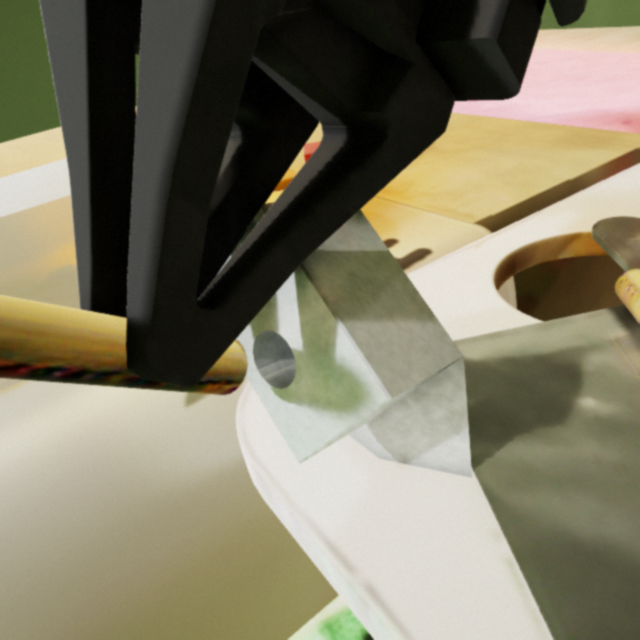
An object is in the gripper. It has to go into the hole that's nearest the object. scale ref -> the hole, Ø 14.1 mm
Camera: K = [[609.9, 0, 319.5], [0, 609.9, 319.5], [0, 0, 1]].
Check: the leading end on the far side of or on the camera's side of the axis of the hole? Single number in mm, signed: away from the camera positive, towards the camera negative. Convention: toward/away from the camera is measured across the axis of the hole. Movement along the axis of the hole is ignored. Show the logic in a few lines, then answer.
Leading end at (228,366), hole at (273,359)
Gap along the axis ≈ 13.4 mm
Pushed straight in, it lands at (273,348)
Its miss has a component of 3.3 px towards the camera
Scale that way ≈ 2.77 px/mm
Offset = 3.3 / 2.77 = 1.2 mm
Answer: -1.2
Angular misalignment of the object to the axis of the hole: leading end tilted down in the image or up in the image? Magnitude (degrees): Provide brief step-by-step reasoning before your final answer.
Leading end at (228,366)
30 mm back along its center line: (108,350)
If it were straight, that would be at (102,416)
The difference has a component of 57.8 px up in the image
At about 5.57 px/mm, that's 57.8 / 5.57 = 10.4 mm
Its rear end leans asin(10.4 / 30) = 20° that way, so its leading end points down in the image
Answer: Down, 20°
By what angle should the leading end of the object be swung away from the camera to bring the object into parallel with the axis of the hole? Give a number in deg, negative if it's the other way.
-13
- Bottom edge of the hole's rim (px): (285,388)
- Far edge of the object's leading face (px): (208,372)
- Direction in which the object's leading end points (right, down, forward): [0.59, 0.15, 0.79]
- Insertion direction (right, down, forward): [0.66, -0.25, 0.71]
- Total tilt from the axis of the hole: 24°
